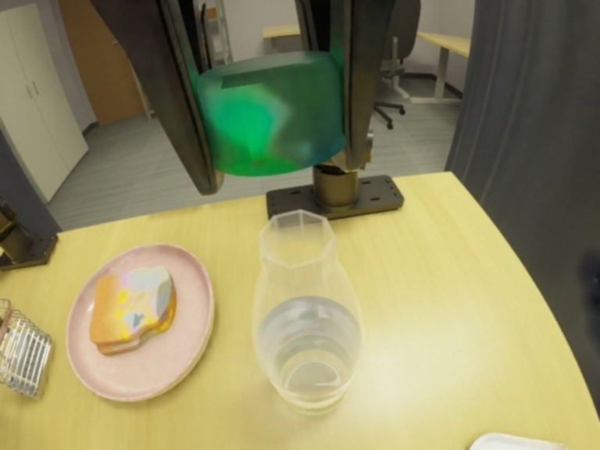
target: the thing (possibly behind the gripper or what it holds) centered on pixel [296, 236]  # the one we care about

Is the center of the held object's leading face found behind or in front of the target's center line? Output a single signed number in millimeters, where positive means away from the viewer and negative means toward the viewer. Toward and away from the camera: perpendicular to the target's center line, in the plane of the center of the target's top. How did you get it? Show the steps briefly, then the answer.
Lower end at (277, 140), target at (296, 236)
Gap along the axis ≈ 34.6 mm
Pushed straight on, it lands at (291, 241)
Its miss has a component of 4.2 px toward the viewer
Scale that way ≈ 2.39 px/mm
Offset = 4.2 / 2.39 = 1.8 mm
Answer: -1.8
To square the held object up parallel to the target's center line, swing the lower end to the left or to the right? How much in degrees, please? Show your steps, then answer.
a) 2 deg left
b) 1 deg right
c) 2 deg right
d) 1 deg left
Lower end at (277, 140)
10 mm back along its center line: (270, 99)
If it were straight, that would be at (272, 100)
The difference has a component of 1.9 px to the left
At about 4.72 px/mm, that's 1.9 / 4.72 = 0.4 mm
Its upper end leans asin(0.4 / 10) = 2° that way, so its lower end points to the right
Answer: a
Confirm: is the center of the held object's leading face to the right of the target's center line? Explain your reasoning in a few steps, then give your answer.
Lower end at (277, 140), target at (296, 236)
Gap along the axis ≈ 34.6 mm
Pushed straight on, it lands at (291, 241)
Its miss has a component of 5.5 px to the left
Scale that way ≈ 3.22 px/mm
Offset = 5.5 / 3.22 = 1.7 mm
Answer: No
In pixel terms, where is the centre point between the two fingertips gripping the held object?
(281, 167)
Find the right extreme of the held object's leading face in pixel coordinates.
(346, 131)
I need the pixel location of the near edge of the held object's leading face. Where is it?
(280, 174)
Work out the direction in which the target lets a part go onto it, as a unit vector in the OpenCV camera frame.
[0.07, 0.70, 0.71]
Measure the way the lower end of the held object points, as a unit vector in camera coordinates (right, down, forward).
[0.12, 0.76, 0.64]
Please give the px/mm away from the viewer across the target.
2.4
